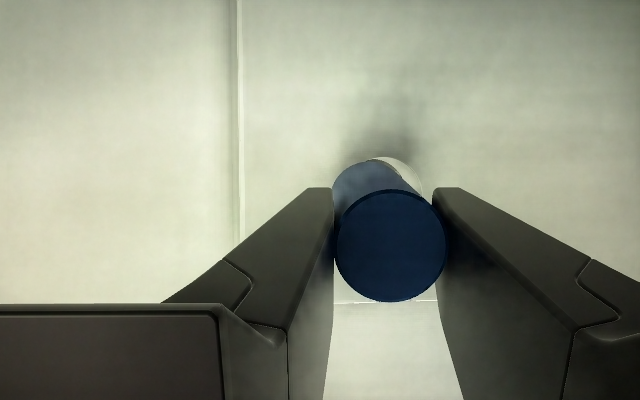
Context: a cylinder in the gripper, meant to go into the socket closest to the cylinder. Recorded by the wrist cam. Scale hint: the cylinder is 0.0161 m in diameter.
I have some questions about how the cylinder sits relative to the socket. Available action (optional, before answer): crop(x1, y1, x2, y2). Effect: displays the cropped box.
crop(240, 60, 490, 310)
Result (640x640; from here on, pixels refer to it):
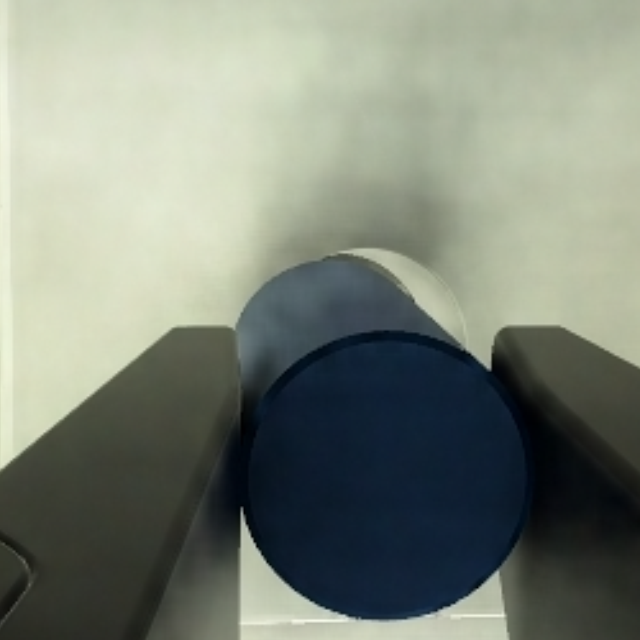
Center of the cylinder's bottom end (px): (328, 358)
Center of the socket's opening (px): (367, 347)
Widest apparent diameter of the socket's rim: 199 px
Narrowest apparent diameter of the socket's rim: 191 px
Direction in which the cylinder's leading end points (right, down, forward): [0.00, -0.13, 0.99]
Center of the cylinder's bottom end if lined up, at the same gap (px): (383, 349)
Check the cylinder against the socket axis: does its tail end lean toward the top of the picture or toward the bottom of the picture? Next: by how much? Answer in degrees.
6° down
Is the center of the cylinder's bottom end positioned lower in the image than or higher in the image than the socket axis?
Lower
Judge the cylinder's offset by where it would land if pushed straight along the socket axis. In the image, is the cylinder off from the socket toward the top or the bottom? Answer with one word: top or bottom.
bottom
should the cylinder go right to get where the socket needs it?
yes
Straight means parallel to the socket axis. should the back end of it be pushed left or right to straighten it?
right
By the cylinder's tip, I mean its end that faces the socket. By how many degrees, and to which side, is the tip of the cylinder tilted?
7° to the right
